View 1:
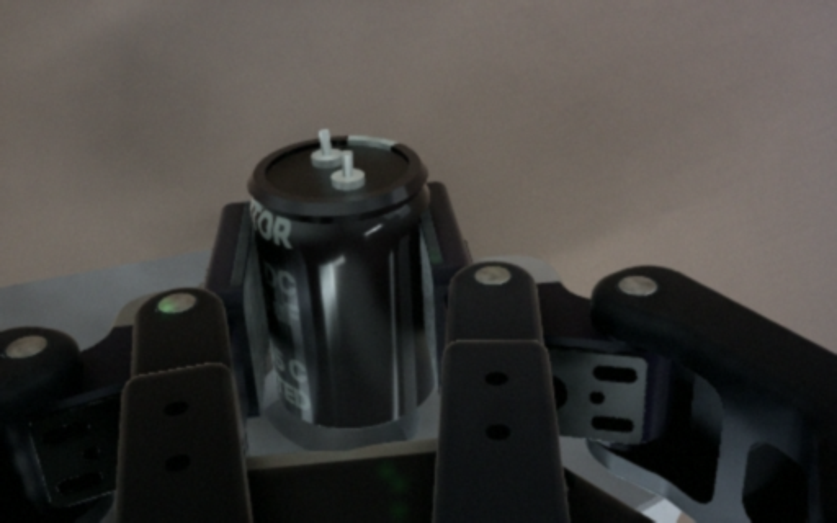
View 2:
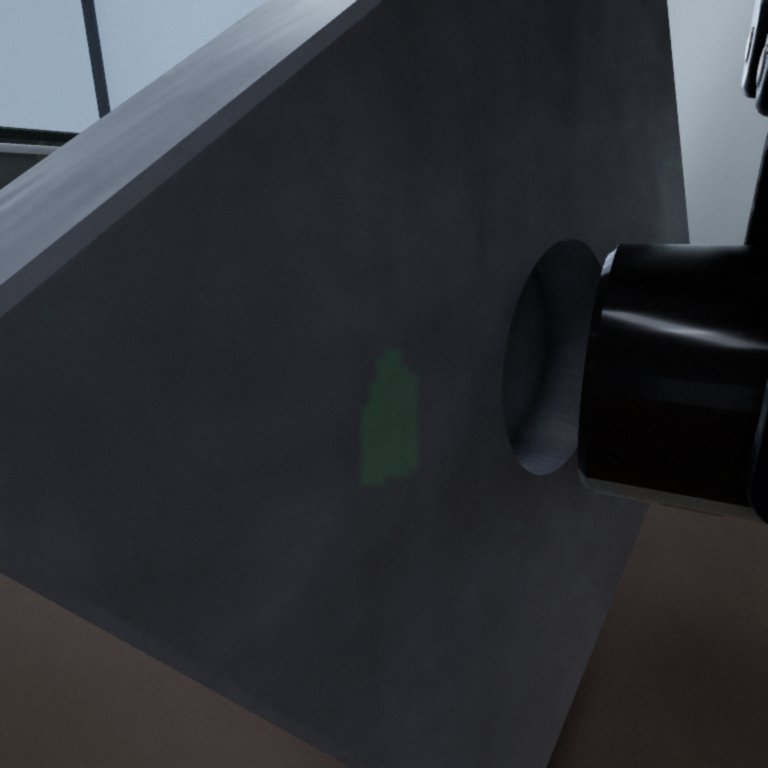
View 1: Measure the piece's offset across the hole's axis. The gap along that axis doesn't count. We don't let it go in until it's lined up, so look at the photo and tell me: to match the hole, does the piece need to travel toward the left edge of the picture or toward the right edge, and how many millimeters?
Toward the left edge, 1.8 mm

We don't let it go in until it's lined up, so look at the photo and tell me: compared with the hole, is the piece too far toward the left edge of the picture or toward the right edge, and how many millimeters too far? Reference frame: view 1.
Toward the right edge, 1.8 mm

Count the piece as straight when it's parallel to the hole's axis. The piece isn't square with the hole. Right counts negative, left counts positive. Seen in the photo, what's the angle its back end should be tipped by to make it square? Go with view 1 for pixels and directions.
-15°
